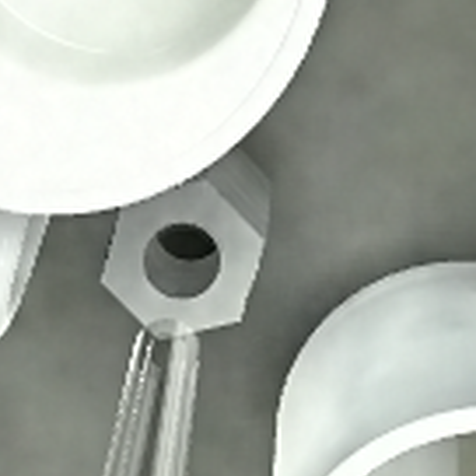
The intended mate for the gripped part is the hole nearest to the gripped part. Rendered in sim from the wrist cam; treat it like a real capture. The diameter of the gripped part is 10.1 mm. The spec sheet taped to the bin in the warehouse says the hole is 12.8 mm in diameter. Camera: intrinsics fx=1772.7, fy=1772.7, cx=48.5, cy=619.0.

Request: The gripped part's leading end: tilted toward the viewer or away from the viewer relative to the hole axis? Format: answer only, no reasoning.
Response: Away
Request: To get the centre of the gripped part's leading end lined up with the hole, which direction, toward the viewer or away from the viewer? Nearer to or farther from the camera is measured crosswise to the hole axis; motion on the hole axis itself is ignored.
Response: Toward
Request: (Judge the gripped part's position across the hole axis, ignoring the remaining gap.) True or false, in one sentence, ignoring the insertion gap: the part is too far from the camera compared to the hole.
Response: True, it is too far from the camera.
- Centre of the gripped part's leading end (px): [167, 350]
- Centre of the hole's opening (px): [181, 261]
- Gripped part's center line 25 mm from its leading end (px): [159, 394]
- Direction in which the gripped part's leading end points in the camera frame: [0.11, -0.39, 0.92]
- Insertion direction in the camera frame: [0.13, -0.44, 0.89]
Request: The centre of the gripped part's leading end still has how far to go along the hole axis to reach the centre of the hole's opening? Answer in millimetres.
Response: Hard to tell from nearly end-on: roughly 14 to 45 mm. A look from the side would help.
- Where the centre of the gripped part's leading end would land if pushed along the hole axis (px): [177, 307]
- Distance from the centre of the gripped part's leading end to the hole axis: 7.8 mm
